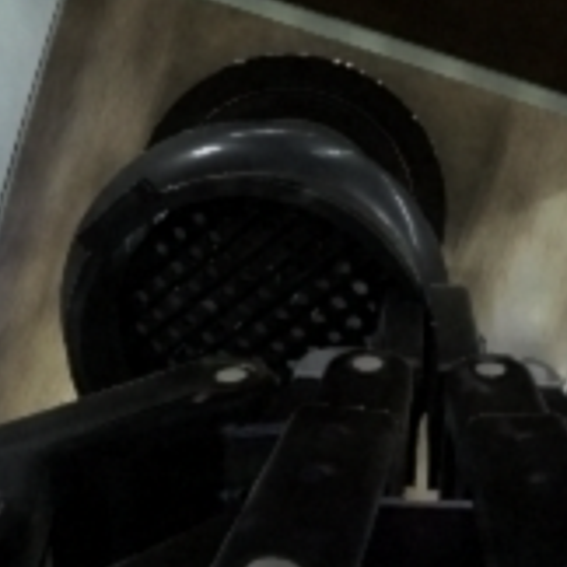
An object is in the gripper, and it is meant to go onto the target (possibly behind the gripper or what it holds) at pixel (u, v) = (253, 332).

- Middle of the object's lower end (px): (265, 323)
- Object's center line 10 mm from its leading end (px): (249, 345)
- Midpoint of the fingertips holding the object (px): (426, 335)
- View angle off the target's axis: 18.7°
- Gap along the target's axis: 11.9 mm
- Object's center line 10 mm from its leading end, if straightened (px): (260, 339)
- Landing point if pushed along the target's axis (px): (269, 306)

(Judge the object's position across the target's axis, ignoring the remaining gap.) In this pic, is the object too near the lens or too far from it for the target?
Too near

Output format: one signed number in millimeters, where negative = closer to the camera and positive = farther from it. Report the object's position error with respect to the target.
-6.5

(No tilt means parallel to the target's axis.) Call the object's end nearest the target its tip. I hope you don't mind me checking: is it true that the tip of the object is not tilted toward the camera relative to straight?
No

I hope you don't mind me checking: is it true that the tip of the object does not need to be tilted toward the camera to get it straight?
Yes

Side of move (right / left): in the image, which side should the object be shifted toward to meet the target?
Left

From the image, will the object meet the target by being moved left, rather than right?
Yes

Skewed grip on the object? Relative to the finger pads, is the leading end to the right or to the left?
Right

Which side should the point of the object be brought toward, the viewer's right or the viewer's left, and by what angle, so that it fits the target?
The viewer's left, 9.5°
